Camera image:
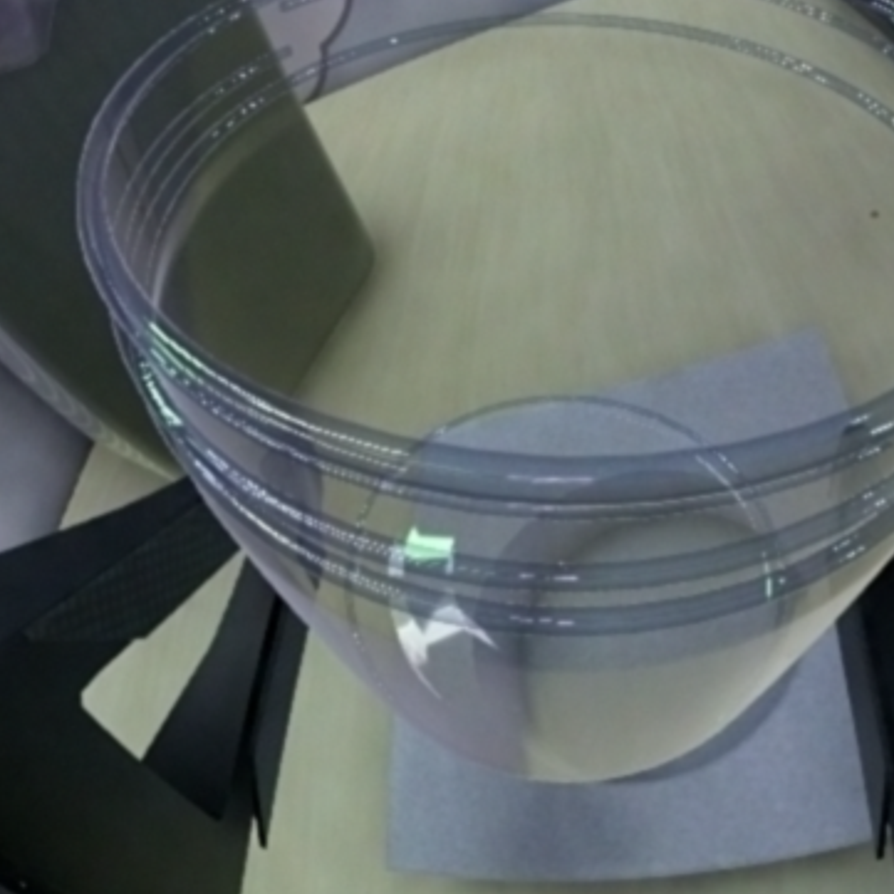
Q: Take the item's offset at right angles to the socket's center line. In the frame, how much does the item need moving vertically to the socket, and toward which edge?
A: 4.8 mm, toward the top edge
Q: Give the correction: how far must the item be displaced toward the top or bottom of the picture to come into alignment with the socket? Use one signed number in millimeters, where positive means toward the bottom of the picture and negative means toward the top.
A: -4.8 mm
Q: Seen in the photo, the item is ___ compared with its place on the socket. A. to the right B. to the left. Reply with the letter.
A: A
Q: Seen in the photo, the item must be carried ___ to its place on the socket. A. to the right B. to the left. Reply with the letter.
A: B
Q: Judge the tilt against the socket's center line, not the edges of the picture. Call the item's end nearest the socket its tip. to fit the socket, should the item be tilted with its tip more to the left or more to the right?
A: right
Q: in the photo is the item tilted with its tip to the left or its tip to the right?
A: left
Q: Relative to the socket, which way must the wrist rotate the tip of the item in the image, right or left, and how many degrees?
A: Right, 21.9 degrees
